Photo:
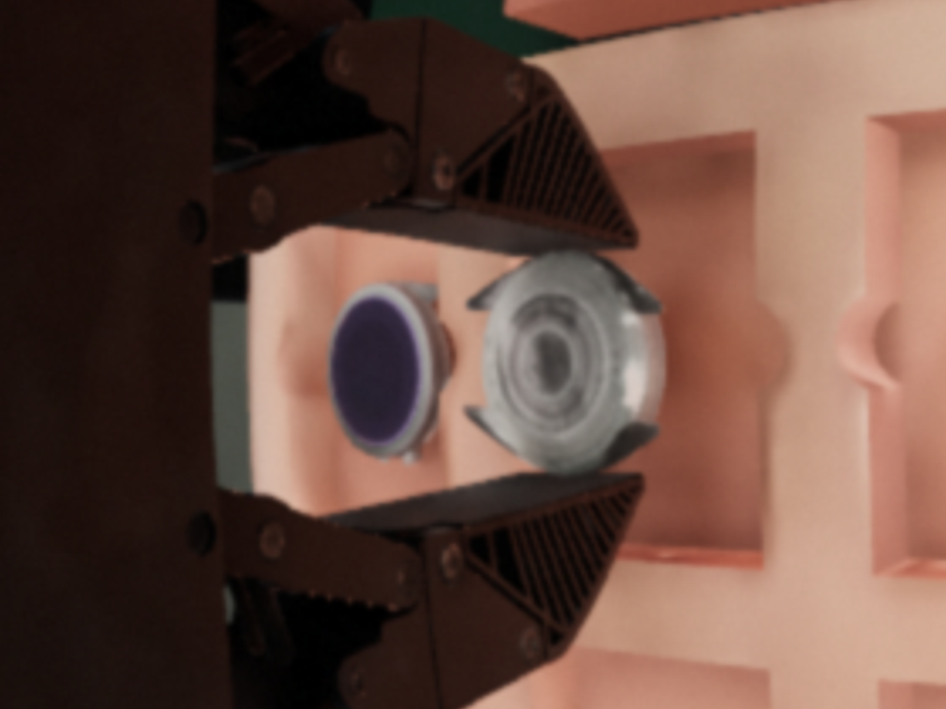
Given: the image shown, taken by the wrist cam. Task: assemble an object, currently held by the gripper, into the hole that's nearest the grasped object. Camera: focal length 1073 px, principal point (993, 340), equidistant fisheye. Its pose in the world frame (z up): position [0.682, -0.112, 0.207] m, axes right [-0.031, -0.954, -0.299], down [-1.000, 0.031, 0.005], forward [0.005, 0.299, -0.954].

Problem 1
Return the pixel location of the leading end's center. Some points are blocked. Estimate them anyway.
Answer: (582, 362)
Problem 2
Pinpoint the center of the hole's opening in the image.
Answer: (624, 353)
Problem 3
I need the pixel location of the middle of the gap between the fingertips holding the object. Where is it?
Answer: (581, 362)
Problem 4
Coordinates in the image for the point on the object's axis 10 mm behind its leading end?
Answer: (549, 363)
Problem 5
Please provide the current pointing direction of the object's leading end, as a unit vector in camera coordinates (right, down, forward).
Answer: [0.30, 0.00, 0.95]
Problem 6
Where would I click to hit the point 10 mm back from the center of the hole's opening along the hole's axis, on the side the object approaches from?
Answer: (592, 354)
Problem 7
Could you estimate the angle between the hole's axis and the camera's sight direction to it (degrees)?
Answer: 37 degrees
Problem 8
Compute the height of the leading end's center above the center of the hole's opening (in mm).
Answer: 3 mm
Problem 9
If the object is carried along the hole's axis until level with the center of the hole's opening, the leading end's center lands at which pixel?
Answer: (592, 362)
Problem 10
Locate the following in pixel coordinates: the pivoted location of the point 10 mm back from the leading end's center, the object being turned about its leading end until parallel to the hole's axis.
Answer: (549, 363)
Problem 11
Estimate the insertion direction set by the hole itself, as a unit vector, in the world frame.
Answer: [0.00, 0.00, -1.00]
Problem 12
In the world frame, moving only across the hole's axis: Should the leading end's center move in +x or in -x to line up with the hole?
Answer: +x
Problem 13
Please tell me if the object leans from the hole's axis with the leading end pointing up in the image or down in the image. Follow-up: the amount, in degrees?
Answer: 0 degrees
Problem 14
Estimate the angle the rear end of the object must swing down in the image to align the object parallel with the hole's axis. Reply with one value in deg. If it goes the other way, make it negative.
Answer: 0
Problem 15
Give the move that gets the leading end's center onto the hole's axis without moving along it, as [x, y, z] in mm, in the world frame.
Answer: [1.4, -8.0, 0.0]
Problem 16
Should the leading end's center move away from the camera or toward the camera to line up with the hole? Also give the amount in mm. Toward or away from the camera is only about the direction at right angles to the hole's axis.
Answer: toward, 8 mm
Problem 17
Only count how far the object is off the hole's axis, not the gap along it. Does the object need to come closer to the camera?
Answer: Yes.
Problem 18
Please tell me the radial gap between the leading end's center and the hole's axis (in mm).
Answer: 8 mm
